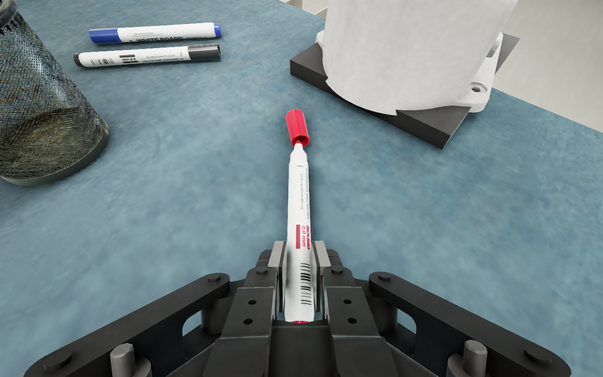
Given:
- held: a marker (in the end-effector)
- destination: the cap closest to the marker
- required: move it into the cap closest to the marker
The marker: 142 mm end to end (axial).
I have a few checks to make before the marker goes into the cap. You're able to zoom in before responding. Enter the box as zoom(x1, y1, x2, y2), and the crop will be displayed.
zoom(250, 80, 350, 180)
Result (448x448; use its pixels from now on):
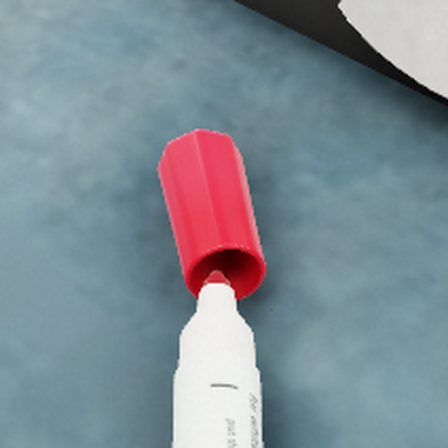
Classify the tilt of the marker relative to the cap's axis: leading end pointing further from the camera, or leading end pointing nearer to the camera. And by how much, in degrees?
Further, 4.3°
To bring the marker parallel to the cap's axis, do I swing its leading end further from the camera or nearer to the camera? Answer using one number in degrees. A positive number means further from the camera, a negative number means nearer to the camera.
-4.3
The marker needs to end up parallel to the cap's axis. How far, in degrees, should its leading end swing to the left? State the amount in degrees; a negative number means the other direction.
8.4
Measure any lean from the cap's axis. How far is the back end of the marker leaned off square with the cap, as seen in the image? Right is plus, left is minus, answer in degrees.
-8.4°
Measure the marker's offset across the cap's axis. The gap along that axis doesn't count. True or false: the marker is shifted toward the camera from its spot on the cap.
True
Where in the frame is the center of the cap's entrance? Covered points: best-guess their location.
(225, 275)
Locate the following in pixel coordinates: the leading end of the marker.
(216, 273)
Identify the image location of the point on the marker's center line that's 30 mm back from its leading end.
(217, 396)
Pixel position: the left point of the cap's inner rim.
(190, 284)
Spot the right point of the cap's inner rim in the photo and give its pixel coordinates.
(261, 267)
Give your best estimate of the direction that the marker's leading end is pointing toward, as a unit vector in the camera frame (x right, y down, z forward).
[-0.01, -0.80, 0.61]
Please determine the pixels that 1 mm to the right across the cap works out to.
5.4
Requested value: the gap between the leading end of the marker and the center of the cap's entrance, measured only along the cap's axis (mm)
1 mm
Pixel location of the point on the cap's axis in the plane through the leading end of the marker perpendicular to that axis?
(227, 281)
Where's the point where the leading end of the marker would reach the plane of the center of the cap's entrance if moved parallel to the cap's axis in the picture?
(215, 267)
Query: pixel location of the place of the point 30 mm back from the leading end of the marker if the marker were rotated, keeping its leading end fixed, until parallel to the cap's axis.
(245, 400)
